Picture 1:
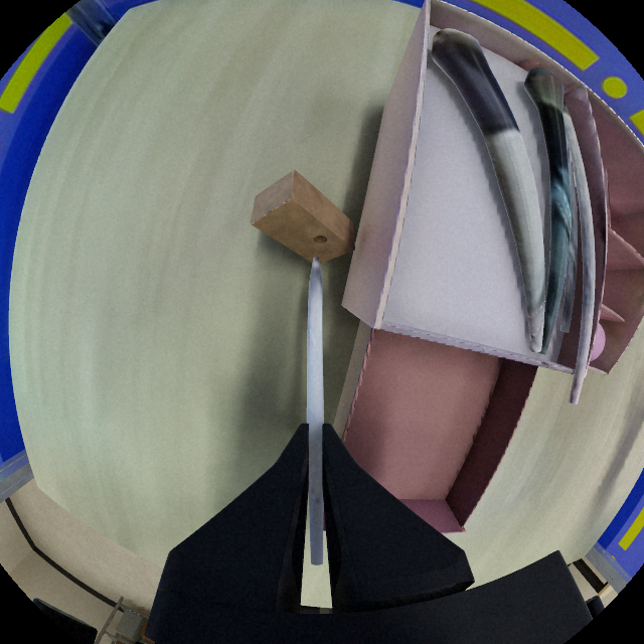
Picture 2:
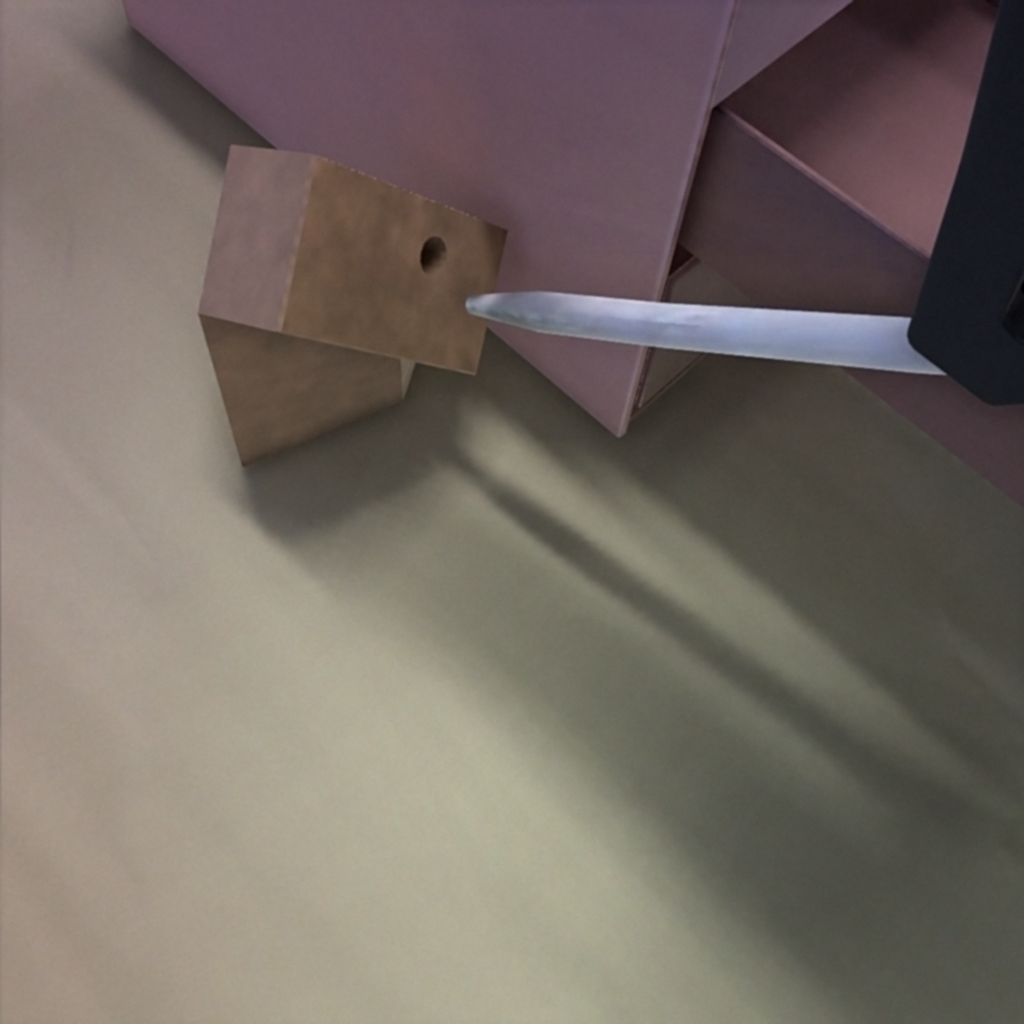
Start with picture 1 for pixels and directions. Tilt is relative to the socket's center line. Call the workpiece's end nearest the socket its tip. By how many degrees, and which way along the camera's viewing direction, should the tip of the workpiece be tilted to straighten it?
6° toward the camera

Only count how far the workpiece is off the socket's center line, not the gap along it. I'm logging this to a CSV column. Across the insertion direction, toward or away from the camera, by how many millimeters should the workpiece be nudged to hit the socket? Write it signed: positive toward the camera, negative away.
7.9

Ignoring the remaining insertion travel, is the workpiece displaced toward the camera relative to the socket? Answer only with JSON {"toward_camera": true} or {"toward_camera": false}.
{"toward_camera": false}

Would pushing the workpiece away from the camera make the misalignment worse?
Yes

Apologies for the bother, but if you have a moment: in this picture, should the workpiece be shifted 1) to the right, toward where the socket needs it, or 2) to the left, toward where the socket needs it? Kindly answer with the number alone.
1

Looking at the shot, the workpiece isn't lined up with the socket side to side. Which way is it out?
Left
